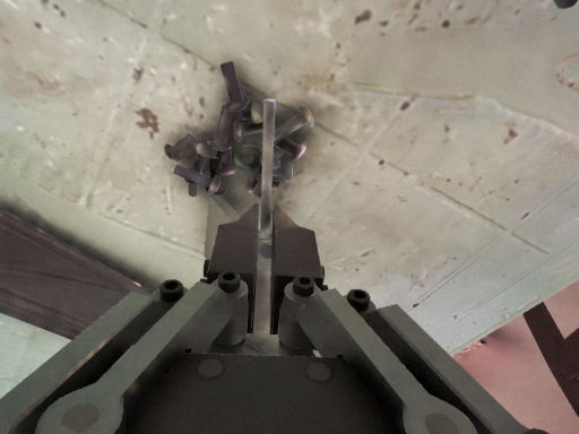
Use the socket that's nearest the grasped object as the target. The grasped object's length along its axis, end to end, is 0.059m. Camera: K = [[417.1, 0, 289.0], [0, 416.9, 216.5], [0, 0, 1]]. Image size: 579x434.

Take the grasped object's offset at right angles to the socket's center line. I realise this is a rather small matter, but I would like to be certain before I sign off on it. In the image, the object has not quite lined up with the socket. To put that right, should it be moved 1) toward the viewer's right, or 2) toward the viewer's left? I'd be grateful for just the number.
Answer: 1
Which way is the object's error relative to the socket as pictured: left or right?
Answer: Left
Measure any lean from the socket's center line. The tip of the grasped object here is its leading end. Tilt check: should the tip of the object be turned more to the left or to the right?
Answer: left
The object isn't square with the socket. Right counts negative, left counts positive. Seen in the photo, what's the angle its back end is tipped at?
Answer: 8°
